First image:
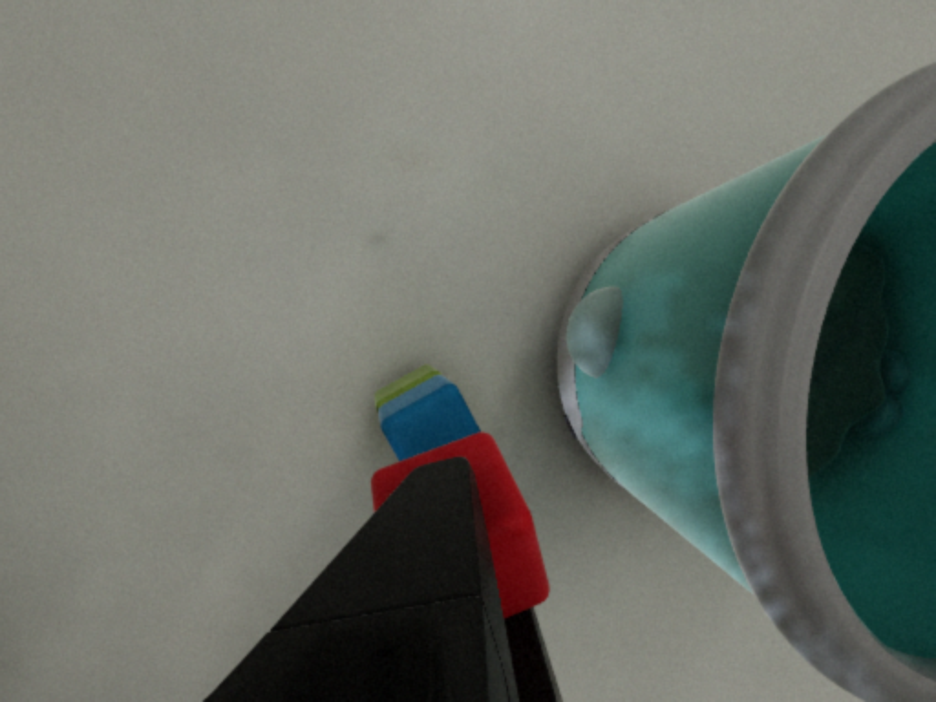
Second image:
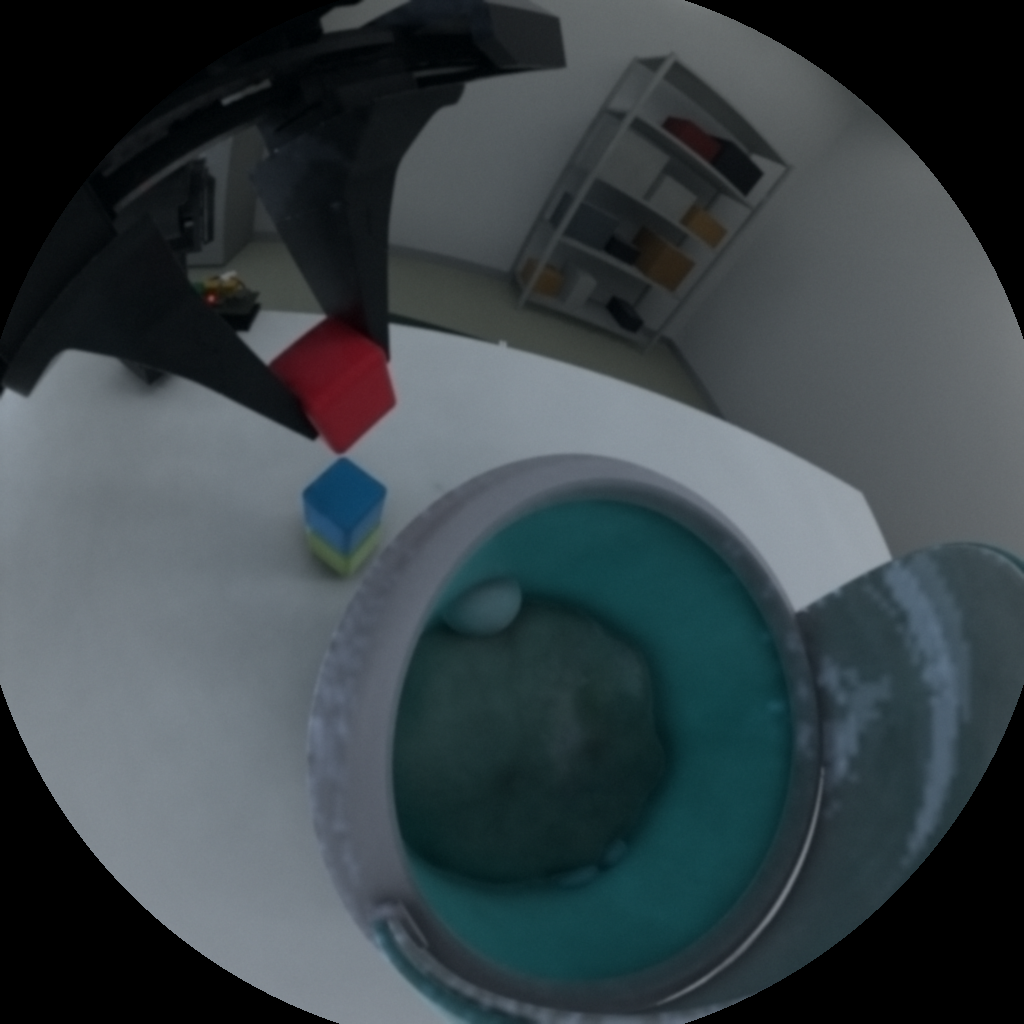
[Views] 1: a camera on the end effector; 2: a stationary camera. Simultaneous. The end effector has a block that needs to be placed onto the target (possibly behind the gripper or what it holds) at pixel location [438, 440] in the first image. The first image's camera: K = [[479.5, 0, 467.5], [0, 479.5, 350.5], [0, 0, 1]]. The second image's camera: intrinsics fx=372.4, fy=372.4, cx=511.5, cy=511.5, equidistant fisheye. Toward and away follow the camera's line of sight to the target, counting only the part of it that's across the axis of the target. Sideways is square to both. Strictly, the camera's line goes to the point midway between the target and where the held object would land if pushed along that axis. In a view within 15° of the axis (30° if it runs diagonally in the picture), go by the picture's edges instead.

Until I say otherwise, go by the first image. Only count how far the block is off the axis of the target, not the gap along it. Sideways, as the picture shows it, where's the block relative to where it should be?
Too far left
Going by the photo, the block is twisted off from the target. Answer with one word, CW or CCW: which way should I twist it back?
CCW
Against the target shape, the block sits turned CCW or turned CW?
CW
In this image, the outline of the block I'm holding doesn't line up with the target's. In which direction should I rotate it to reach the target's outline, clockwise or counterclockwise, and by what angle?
Counterclockwise, 8°.
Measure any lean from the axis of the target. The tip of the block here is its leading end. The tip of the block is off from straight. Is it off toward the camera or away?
toward
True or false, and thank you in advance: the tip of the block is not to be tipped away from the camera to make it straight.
False
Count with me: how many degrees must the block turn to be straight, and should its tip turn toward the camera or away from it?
21 degrees, away from the camera.
